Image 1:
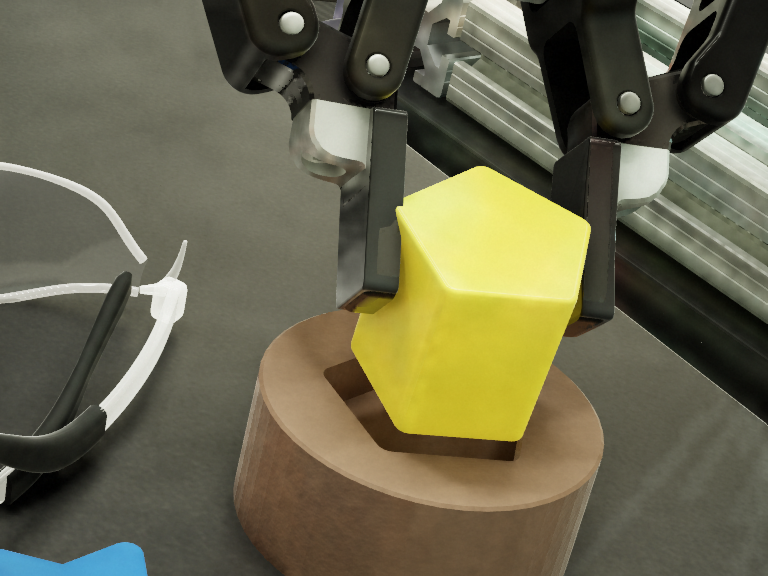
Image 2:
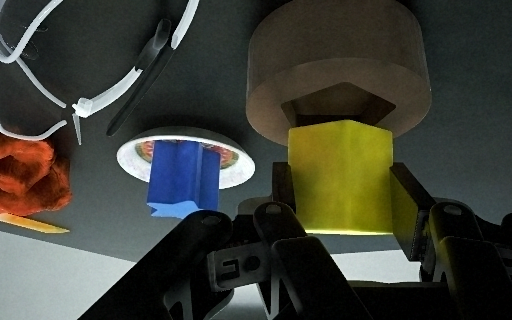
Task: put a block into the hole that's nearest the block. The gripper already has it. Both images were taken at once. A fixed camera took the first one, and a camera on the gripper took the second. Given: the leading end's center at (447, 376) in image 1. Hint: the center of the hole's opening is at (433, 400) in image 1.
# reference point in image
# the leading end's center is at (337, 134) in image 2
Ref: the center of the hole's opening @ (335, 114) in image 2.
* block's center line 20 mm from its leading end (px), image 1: (472, 306)
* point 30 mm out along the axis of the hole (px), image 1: (466, 278)
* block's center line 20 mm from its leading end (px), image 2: (337, 182)
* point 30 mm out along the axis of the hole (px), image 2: (339, 183)
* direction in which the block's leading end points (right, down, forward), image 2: [0.04, -0.98, 0.20]
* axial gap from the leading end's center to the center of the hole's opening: 8 mm
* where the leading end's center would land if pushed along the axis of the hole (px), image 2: (336, 117)
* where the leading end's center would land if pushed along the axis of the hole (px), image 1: (439, 407)
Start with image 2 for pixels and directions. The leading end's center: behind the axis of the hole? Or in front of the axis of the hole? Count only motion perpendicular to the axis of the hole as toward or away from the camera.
behind
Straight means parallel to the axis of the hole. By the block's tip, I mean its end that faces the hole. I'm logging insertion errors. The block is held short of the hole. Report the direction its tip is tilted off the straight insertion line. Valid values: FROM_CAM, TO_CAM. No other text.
TO_CAM
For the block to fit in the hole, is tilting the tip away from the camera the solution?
Yes
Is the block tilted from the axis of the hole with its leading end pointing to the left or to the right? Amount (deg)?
3° right
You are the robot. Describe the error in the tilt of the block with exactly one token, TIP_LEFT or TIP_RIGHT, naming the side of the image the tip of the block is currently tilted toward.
TIP_RIGHT
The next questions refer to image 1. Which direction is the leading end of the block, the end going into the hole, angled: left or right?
left
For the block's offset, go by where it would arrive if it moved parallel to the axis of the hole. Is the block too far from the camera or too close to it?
Too close to the camera, by 2 mm.
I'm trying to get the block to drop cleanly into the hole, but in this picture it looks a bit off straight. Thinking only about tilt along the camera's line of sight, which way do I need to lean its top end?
Away from the camera
